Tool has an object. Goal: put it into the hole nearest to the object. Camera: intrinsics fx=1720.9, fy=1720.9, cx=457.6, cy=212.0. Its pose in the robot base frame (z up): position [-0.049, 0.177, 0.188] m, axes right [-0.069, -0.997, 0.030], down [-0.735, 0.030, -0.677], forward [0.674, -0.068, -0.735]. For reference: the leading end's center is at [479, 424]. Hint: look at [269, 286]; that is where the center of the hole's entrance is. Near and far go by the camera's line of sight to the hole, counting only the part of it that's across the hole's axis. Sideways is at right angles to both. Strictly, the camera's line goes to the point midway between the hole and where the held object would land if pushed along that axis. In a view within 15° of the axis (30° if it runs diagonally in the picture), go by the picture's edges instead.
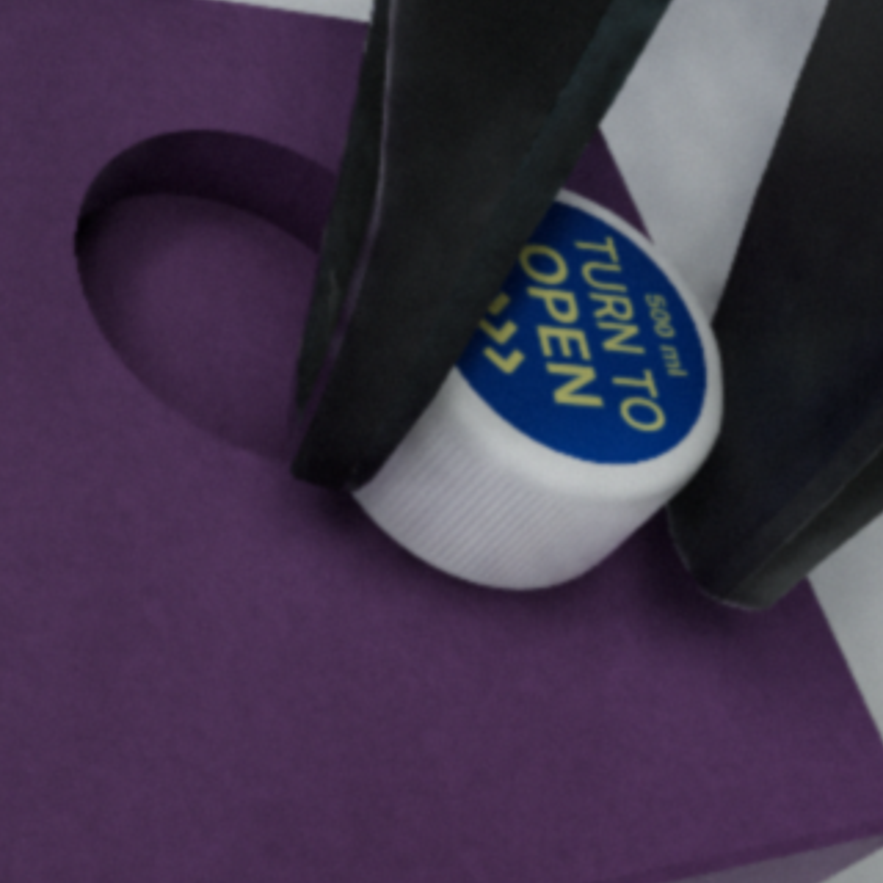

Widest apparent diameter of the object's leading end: 360 px
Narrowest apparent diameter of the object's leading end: 267 px
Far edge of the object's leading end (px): [553, 323]
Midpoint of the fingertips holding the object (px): [508, 429]
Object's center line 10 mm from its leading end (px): [535, 362]
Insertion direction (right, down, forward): [-0.50, 0.60, 0.62]
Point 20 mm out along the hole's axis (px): [379, 139]
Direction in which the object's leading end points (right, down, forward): [-0.44, 0.58, 0.68]
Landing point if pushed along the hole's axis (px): [463, 440]
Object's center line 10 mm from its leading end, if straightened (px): [542, 359]
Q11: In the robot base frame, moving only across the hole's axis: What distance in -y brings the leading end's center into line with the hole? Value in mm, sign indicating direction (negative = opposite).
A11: -16.1
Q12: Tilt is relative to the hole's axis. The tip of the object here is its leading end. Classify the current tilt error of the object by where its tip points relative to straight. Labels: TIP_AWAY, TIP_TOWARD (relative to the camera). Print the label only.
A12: TIP_AWAY
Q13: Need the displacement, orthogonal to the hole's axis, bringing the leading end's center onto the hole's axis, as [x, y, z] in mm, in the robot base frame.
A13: [10.5, 16.1, 8.8]
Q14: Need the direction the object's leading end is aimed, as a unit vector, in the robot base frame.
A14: [0.06, 0.41, -0.91]
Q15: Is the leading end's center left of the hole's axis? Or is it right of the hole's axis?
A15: Right
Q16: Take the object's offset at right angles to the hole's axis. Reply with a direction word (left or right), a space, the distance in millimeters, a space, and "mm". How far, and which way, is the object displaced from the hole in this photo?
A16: right 21.1 mm
